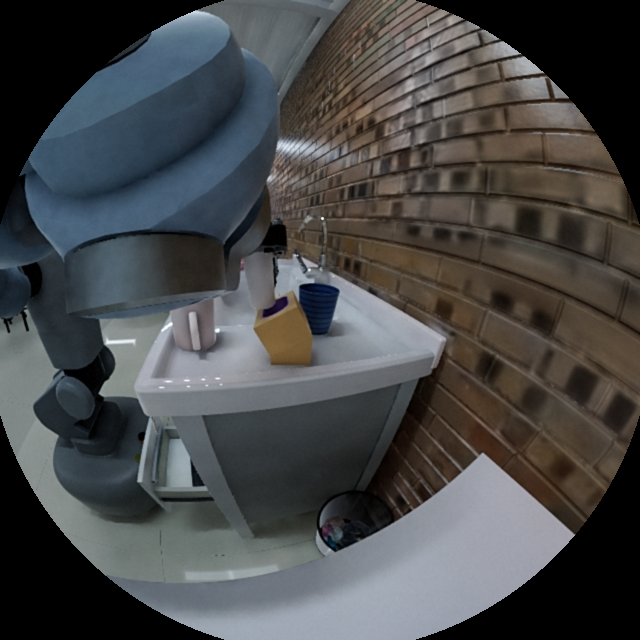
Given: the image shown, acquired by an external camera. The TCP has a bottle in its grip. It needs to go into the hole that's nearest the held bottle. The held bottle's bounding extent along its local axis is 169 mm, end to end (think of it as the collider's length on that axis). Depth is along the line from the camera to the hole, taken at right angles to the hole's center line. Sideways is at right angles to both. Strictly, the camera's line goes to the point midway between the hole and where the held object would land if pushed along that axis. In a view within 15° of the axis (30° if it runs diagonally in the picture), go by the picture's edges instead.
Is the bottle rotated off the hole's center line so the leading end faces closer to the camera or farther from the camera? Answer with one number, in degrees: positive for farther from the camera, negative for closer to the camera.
15
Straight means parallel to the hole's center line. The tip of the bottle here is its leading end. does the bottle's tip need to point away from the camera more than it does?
no
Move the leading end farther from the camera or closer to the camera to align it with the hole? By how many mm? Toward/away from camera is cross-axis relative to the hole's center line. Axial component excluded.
Can't tell exactly from this view: somewhere between 19 mm closer and 8 mm farther. I'd look again from closer, or from another side.
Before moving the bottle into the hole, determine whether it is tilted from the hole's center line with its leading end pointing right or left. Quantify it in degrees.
19 degrees left
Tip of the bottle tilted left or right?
Left
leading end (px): (263, 300)
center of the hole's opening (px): (275, 306)
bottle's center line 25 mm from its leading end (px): (261, 286)
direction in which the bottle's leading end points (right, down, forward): [0.01, 0.85, 0.53]
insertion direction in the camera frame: [0.41, 0.83, 0.39]
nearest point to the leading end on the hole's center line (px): (270, 297)
